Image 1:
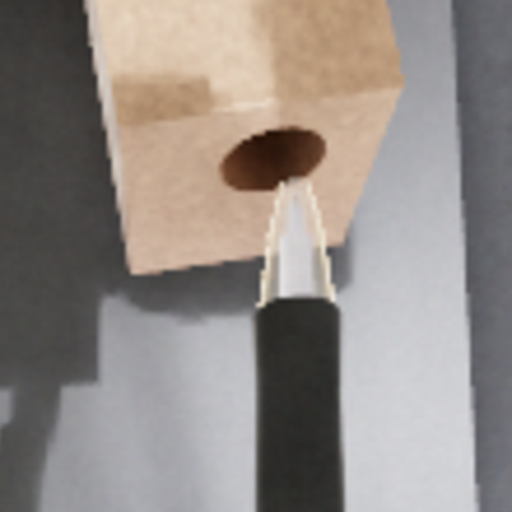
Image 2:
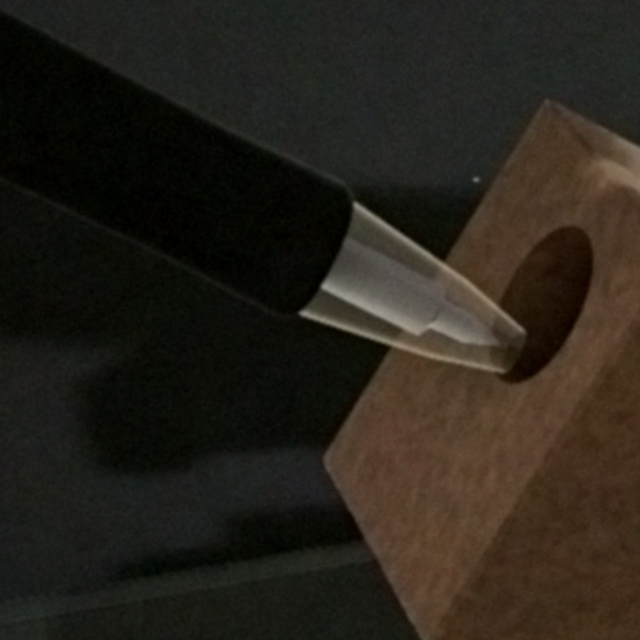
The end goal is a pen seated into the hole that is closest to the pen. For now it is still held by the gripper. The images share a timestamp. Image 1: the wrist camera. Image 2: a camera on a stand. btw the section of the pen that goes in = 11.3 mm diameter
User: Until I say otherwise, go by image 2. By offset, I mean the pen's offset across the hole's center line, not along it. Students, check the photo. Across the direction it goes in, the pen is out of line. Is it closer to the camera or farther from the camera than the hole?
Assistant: Closer
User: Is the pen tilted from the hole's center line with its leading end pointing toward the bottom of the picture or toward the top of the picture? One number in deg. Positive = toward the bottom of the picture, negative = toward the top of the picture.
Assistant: 1
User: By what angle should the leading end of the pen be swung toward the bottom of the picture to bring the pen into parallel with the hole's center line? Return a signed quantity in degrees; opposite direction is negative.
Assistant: -1
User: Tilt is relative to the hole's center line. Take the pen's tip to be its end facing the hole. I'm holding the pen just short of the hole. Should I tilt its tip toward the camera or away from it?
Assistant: Away from the camera.
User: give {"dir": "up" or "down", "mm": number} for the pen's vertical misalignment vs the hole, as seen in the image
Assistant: {"dir": "down", "mm": 4.2}
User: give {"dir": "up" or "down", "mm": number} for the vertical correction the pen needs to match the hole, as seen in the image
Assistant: {"dir": "up", "mm": 4.2}
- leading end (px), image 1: (295, 184)
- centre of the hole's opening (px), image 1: (272, 161)
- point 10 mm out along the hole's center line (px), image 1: (287, 236)
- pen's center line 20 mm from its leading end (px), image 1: (297, 334)
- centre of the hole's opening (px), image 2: (540, 304)
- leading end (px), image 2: (513, 351)
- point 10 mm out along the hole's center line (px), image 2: (436, 252)
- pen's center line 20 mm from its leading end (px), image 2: (285, 237)
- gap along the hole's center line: 1.4 mm
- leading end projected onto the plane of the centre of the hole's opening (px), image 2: (528, 358)
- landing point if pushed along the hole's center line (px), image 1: (292, 174)
